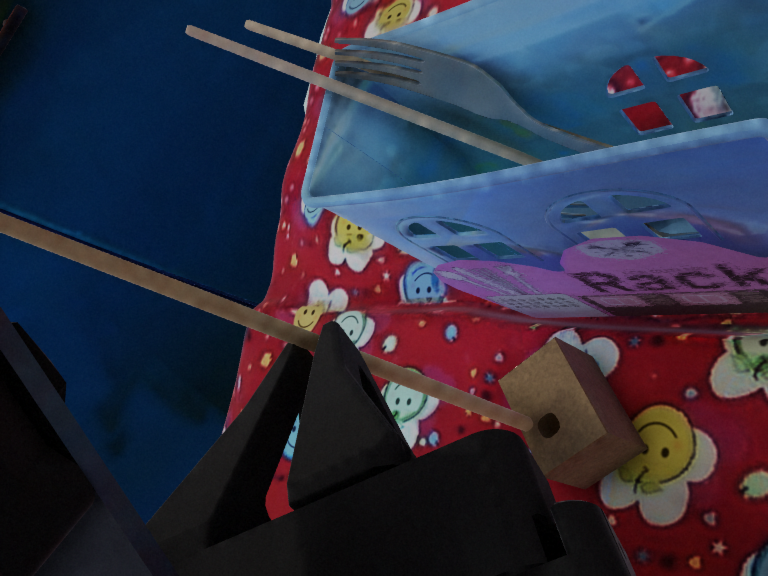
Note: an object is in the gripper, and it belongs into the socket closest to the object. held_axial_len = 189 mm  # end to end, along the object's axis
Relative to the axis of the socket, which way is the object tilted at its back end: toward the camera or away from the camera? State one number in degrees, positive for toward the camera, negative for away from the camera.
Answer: 0

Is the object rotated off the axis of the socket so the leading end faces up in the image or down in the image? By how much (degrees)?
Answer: Down, 1°

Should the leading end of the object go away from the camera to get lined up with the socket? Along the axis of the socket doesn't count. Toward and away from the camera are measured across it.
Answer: No

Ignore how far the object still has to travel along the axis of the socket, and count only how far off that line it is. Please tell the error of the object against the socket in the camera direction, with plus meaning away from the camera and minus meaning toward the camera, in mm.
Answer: +7 mm
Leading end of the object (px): [528, 424]
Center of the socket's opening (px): [548, 425]
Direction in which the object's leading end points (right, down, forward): [0.68, 0.34, 0.65]
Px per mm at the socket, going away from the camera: 2.5
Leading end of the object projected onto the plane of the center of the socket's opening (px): [531, 425]
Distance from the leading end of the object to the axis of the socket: 7 mm
